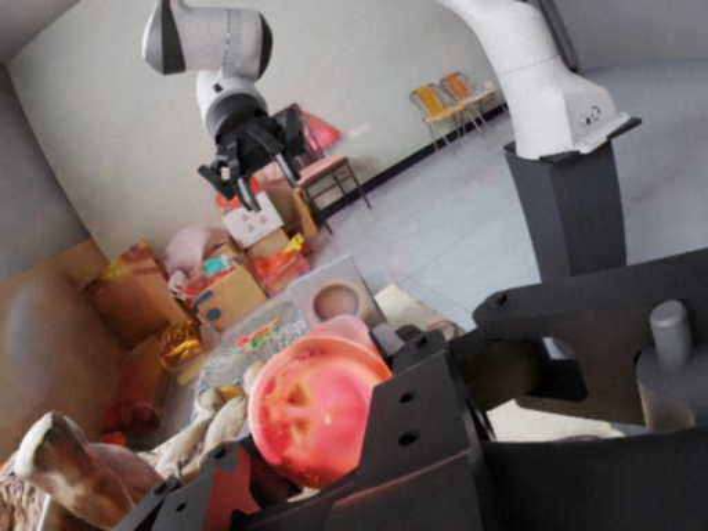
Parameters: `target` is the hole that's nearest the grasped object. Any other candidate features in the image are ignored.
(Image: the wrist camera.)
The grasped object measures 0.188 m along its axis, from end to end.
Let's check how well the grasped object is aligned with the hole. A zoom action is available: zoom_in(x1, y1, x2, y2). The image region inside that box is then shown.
zoom_in(260, 220, 480, 440)
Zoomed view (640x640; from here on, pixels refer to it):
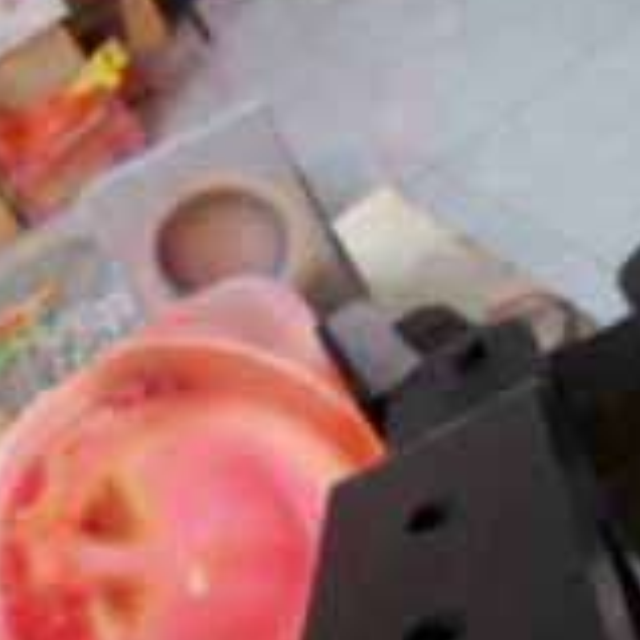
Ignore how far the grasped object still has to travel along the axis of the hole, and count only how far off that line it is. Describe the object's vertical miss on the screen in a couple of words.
Too far down
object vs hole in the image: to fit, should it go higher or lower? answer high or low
high
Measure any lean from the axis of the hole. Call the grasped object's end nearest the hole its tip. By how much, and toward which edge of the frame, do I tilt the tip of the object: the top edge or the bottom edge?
11° toward the top edge
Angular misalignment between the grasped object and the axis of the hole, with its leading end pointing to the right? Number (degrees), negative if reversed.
4
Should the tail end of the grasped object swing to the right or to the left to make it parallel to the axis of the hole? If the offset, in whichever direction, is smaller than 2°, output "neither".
right
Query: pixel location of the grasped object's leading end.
(249, 345)
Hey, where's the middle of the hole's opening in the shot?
(224, 256)
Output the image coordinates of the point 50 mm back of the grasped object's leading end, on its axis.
(243, 366)
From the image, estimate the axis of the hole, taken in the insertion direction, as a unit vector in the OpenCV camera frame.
[-0.07, -0.07, 0.99]
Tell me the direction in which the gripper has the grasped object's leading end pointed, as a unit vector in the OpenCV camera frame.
[0.00, 0.12, 0.99]
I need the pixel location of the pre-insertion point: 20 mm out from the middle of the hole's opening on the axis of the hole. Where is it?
(226, 272)
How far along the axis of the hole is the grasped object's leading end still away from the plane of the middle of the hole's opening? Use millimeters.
Hard to tell from nearly end-on: about 0 to 20 mm. A side view would help.
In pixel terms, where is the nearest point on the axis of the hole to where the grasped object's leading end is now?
(225, 264)
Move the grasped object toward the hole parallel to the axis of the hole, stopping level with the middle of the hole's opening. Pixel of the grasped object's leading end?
(247, 335)
